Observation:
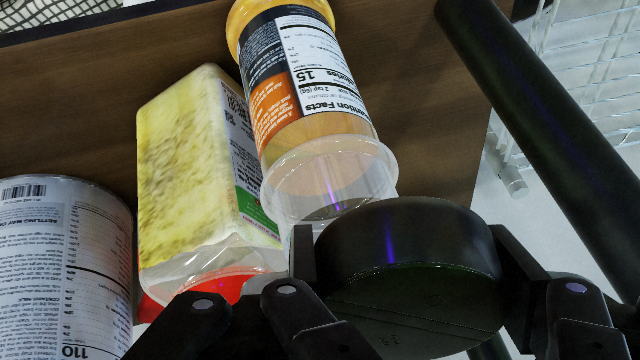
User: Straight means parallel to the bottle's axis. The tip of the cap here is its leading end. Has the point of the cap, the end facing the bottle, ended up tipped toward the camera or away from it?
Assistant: Away from it

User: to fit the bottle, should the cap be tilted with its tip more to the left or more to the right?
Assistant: left

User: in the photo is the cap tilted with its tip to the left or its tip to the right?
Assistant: right

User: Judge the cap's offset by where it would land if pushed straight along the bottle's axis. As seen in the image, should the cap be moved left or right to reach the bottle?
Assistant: Left

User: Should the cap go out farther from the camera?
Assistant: Yes

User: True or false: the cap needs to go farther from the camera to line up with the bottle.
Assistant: True
